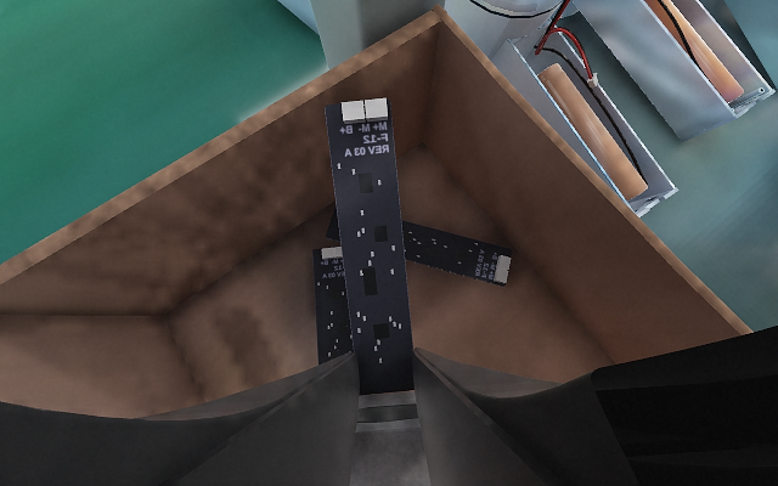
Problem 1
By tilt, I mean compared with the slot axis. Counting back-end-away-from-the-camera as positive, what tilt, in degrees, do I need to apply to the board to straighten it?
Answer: 3 degrees
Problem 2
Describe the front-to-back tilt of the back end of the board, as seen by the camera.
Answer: Leaning toward the camera
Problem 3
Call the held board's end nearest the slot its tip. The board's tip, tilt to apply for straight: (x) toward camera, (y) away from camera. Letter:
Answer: x
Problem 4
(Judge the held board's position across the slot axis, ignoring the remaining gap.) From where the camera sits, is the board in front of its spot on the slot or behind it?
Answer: behind
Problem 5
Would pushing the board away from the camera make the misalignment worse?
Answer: Yes
